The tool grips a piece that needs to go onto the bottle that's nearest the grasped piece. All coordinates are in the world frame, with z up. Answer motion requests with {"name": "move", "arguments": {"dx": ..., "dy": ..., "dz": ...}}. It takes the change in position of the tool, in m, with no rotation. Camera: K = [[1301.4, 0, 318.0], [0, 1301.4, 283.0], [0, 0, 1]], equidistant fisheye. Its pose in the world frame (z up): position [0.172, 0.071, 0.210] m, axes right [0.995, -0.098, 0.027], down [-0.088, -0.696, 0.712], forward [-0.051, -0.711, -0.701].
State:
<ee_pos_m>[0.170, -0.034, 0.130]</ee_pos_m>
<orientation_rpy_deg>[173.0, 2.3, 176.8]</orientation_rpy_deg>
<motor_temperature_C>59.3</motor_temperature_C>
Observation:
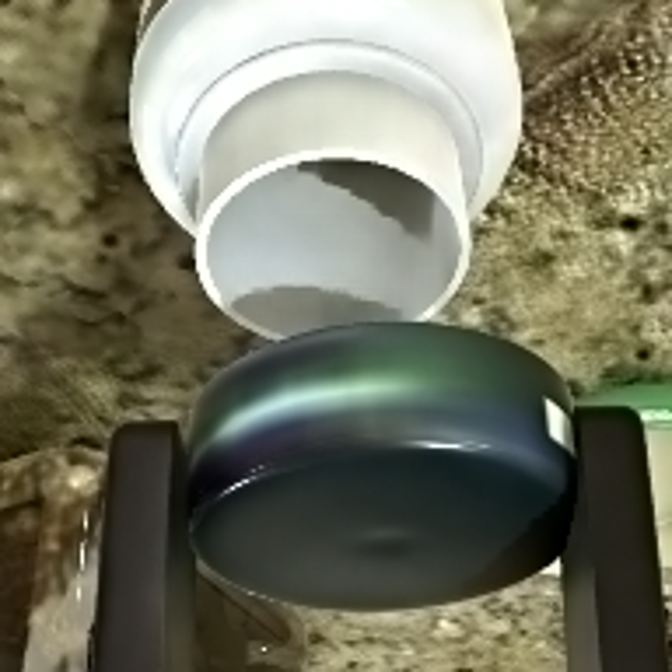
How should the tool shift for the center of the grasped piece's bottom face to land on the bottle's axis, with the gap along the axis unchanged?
{"name": "move", "arguments": {"dx": -0.004, "dy": 0.003, "dz": 0.000}}

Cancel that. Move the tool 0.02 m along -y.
{"name": "move", "arguments": {"dx": 0.000, "dy": -0.020, "dz": 0.000}}
